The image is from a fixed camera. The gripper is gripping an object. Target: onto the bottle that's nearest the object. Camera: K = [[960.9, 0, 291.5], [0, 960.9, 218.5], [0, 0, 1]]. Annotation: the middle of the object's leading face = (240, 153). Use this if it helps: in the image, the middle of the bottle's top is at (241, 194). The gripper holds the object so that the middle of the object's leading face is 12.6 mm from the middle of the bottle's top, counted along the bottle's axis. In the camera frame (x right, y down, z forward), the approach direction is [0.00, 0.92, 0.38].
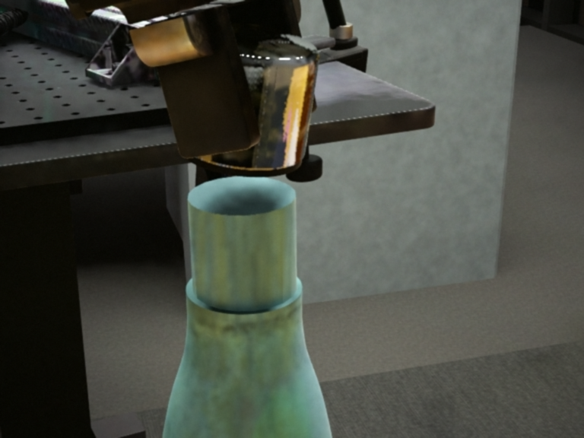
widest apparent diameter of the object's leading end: 124 px
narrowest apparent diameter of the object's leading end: 45 px
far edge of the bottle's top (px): (241, 175)
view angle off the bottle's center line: 69.1°
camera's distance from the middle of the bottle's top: 28.5 cm
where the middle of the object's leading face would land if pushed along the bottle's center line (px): (240, 194)

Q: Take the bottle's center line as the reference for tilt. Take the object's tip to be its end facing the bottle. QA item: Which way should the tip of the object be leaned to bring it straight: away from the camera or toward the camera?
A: The tip should be leaned 2.9° toward the camera.

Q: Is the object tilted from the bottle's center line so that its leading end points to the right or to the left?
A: left

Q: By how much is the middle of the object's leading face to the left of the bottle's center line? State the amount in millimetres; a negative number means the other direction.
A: +0.3
